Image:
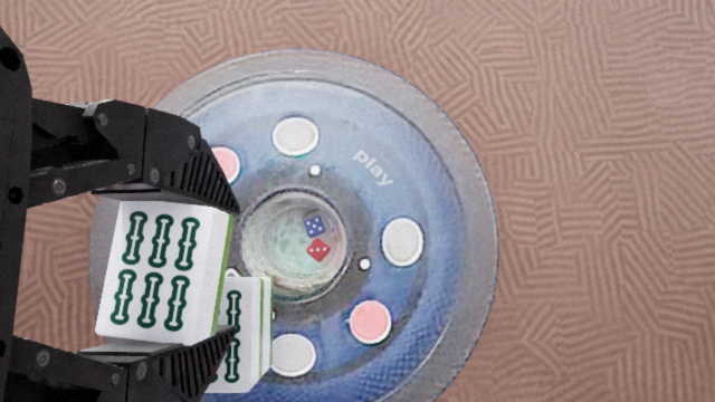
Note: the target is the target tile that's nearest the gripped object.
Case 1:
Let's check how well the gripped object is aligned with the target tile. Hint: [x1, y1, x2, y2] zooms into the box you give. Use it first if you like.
[20, 22, 400, 402]
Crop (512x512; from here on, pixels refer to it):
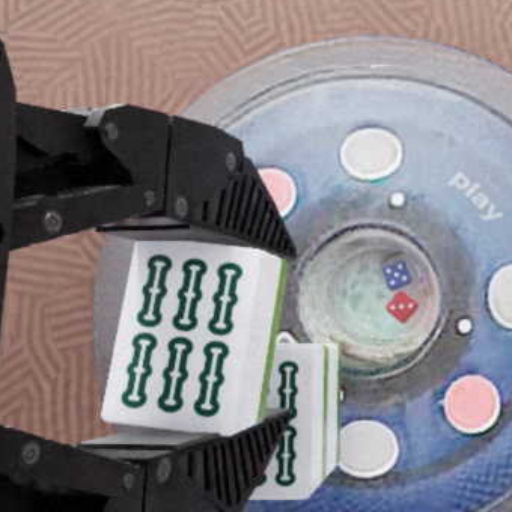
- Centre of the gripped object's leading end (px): (219, 333)
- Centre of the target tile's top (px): (257, 422)
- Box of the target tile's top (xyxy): [200, 346, 313, 501]
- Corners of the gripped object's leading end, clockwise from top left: (177, 247), (290, 259), (264, 423), (146, 409)
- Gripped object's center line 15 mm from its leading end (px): (198, 333)
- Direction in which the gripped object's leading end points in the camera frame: [0.00, 0.15, 0.99]
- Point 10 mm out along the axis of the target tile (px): (247, 428)
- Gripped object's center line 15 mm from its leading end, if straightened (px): (198, 334)
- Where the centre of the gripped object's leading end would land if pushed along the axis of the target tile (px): (244, 332)

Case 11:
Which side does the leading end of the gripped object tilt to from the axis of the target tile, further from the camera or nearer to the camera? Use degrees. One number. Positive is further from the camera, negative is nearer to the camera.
0

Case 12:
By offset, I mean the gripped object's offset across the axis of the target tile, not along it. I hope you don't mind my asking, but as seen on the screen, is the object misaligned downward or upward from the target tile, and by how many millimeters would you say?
Upward, 30.3 mm

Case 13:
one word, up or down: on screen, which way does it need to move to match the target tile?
down

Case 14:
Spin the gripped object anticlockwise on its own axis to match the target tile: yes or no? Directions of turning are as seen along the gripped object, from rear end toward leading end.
Yes

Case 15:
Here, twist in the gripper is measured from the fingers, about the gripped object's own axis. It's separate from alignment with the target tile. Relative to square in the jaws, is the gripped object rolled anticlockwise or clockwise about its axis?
Clockwise
